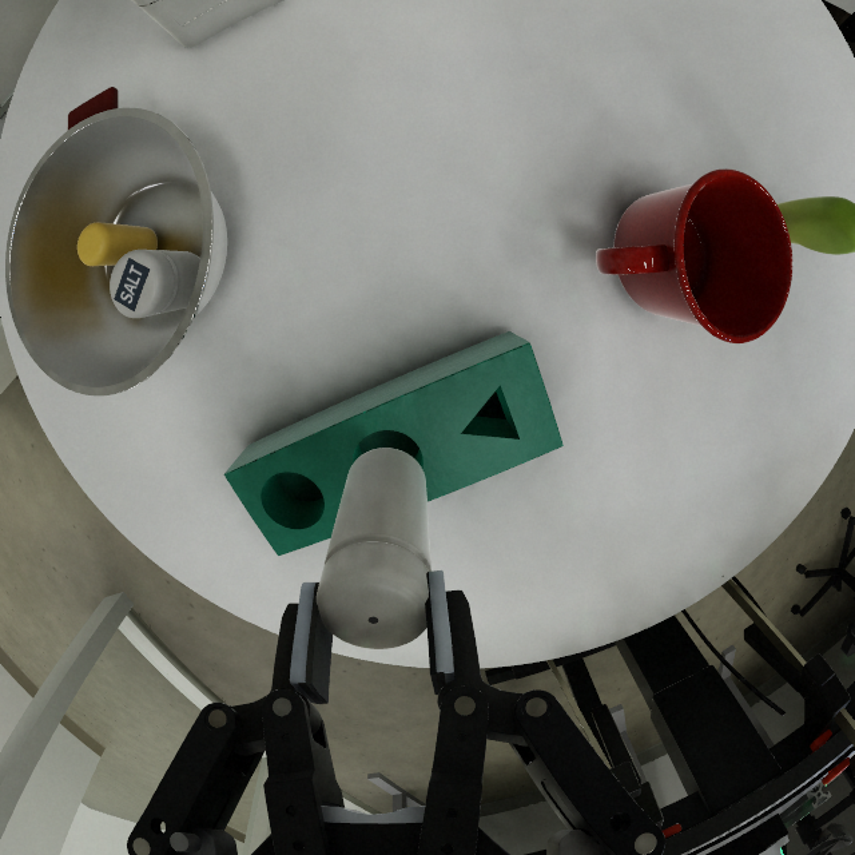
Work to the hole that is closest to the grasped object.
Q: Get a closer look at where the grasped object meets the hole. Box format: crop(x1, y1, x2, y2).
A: crop(240, 330, 560, 650)
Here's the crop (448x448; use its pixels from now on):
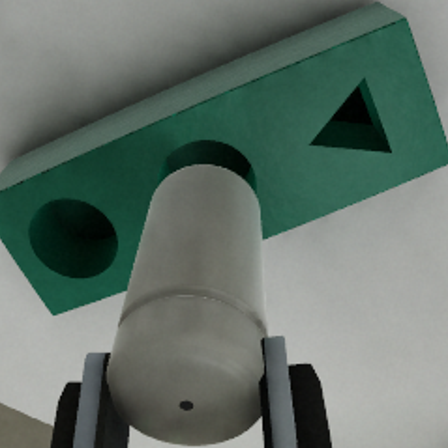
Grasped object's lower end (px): [205, 210]
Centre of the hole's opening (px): [206, 186]
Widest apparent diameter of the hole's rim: 100 px
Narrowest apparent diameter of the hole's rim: 89 px
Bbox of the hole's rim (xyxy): [157, 140, 256, 229]
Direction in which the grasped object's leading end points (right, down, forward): [-0.03, -0.38, 0.92]
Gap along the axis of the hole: 32.6 mm
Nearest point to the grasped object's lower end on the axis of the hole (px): [203, 226]
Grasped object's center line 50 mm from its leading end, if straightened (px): [198, 297]
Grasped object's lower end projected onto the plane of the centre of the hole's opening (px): [208, 172]
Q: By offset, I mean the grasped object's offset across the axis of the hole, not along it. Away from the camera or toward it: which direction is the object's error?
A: Toward the camera.
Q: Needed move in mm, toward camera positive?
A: -6.2 mm
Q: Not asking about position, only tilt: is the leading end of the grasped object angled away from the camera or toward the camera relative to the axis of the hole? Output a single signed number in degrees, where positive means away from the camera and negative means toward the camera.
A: -2.2
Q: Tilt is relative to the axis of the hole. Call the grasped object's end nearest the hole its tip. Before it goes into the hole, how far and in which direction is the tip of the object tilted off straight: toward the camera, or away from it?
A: 2.2° toward the camera
